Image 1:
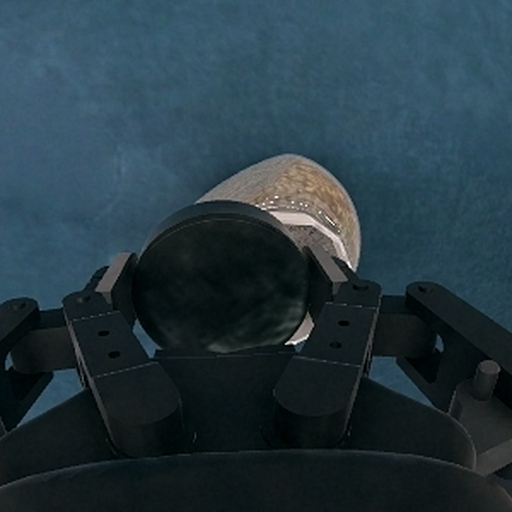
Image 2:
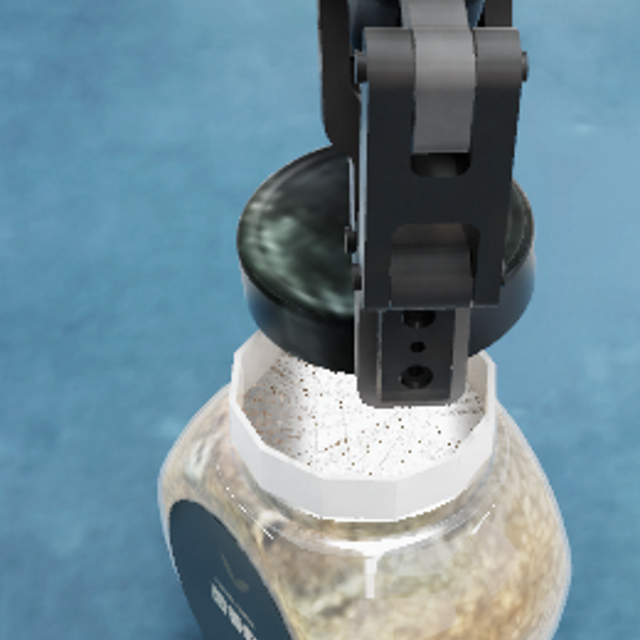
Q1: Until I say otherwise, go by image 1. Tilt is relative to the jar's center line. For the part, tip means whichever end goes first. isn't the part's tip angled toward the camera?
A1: yes
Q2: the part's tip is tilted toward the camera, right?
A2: yes
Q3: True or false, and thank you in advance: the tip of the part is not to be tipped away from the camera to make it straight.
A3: False
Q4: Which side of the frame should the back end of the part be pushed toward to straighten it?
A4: Right
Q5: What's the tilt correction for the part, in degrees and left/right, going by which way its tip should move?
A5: 3° left
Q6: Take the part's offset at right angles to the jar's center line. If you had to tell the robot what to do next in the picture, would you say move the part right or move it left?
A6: I'd say move it right.
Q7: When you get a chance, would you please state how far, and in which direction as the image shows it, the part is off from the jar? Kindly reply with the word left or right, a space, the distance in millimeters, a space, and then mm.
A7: left 23.2 mm
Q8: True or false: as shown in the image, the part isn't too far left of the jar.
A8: False
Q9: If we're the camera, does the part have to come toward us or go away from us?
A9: away from us
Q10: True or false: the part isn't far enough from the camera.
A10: True
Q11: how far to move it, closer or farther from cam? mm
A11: farther, 14.4 mm
